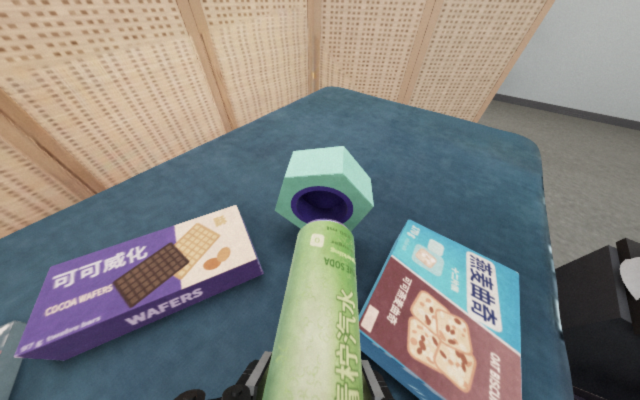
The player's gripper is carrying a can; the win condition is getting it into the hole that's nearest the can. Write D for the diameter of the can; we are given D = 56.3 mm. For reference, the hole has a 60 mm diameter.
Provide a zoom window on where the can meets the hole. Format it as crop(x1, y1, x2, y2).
crop(120, 30, 490, 400)
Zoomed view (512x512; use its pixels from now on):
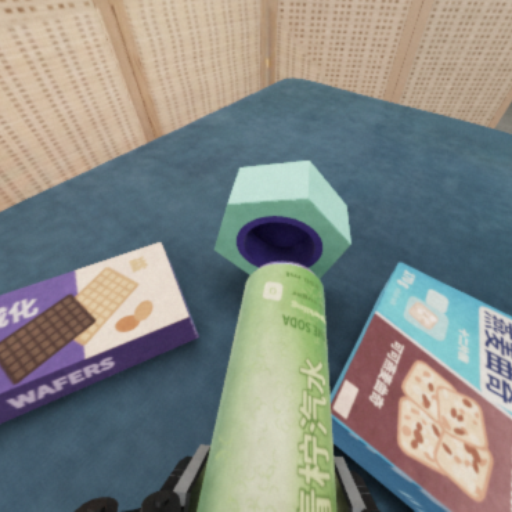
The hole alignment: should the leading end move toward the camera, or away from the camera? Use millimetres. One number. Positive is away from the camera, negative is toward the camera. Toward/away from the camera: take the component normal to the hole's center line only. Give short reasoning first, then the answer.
Leading end at [284, 283], hole at [279, 247]
Gap along the axis ≈ 36.1 mm
Pushed straight in, it lands at [288, 246]
Its miss has a component of 2.2 px toward the camera
Scale that way ≈ 0.77 px/mm
Offset = 2.2 / 0.77 = 2.9 mm
So: +2.9
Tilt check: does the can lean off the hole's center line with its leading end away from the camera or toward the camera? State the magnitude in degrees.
away, 6°
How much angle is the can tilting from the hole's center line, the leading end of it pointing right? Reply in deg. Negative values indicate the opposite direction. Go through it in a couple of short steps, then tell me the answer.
Leading end at [284, 283]
50 mm back along its center line: [279, 349]
If it were straight, that would be at [278, 352]
The difference has a component of 0.9 px right
At about 1.64 px/mm, that's 0.9 / 1.64 = 0.5 mm
Its tail end leans asin(0.5 / 50) = 1° that way, so its leading end points left
So: -1
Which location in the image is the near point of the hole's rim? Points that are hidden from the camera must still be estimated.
[281, 222]
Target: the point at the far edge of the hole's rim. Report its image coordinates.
[277, 268]
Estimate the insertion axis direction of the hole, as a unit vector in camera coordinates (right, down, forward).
[0.10, -0.73, 0.67]
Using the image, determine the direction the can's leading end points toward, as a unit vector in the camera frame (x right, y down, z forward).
[0.08, -0.65, 0.75]
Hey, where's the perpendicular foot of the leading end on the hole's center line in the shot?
[274, 284]
